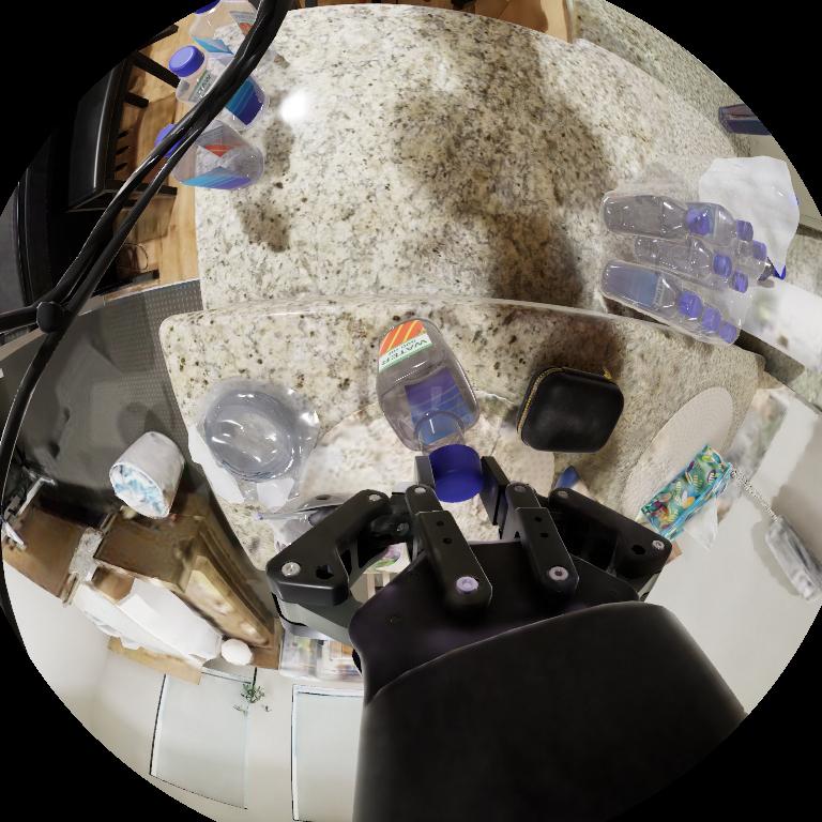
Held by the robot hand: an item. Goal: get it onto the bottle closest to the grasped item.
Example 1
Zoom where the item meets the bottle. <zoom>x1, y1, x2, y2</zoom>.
<zoom>400, 410, 510, 520</zoom>
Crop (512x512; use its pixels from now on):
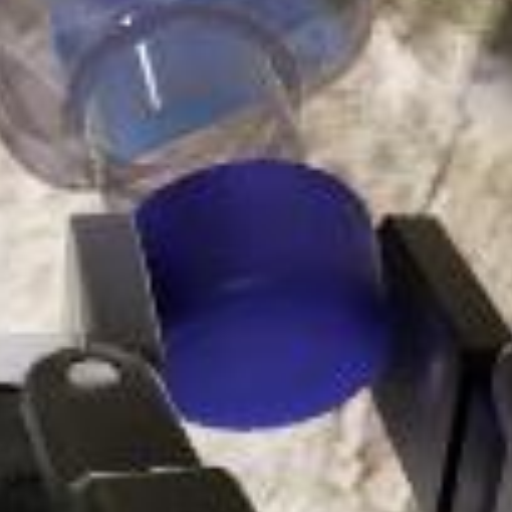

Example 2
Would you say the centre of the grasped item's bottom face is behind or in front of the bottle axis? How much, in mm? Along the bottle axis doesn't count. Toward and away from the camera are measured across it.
5.7 mm behind

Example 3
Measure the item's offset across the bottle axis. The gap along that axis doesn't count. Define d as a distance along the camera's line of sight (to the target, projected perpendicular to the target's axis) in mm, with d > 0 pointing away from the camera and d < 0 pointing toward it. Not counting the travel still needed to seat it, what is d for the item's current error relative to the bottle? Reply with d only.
5.7

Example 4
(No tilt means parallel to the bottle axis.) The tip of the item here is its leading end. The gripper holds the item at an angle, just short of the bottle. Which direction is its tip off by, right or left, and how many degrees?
Right, 8 degrees

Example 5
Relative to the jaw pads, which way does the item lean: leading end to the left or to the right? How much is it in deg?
0°

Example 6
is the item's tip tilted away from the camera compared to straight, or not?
no

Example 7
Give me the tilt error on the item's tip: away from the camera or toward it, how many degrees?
Toward the camera, 6°
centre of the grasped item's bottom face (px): (245, 246)
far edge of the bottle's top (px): (229, 252)
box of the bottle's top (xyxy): [100, 92, 308, 257]
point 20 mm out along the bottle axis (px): (239, 288)
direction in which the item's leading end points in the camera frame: [-0.01, -0.63, 0.77]
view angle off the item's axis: 49°
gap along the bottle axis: 7.7 mm
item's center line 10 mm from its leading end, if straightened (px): (263, 302)
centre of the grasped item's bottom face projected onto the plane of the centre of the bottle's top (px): (232, 206)
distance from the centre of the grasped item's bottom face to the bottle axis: 6.1 mm
